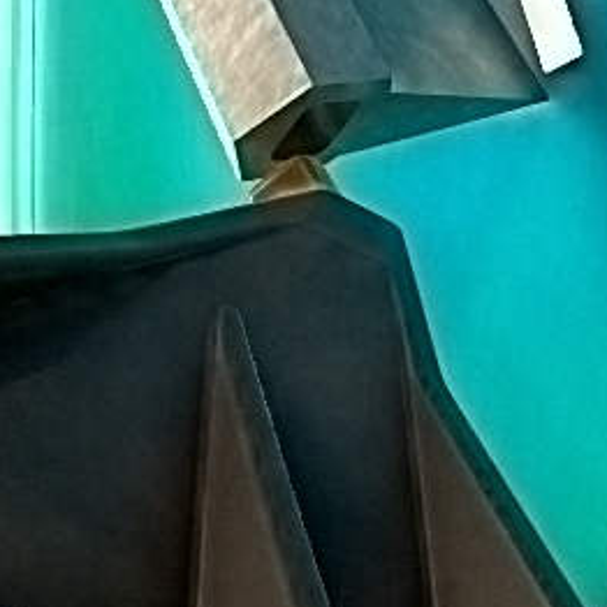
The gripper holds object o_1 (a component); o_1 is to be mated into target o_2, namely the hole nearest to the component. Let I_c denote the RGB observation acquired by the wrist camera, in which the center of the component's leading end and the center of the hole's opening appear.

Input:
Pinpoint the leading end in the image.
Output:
(279, 175)
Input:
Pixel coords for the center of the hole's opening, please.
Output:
(314, 131)
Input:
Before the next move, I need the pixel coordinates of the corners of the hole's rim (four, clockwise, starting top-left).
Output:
(308, 105), (366, 98), (320, 155), (264, 163)
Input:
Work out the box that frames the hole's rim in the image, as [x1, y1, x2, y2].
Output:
[264, 98, 366, 163]
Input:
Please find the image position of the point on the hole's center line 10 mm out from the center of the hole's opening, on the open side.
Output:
(347, 198)
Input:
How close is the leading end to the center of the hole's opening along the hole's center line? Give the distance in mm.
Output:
3 mm
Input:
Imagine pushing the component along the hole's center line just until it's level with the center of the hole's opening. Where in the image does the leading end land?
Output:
(269, 153)
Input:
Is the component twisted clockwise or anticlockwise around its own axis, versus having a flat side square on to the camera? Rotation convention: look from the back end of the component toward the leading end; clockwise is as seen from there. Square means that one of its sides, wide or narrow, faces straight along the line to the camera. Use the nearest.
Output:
anticlockwise
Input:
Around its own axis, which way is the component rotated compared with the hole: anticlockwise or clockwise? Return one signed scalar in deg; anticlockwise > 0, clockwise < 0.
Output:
-35
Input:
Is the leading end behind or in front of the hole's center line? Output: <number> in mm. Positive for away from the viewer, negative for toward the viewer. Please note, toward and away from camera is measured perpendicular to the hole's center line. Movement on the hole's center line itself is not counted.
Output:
0
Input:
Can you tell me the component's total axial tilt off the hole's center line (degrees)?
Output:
6°
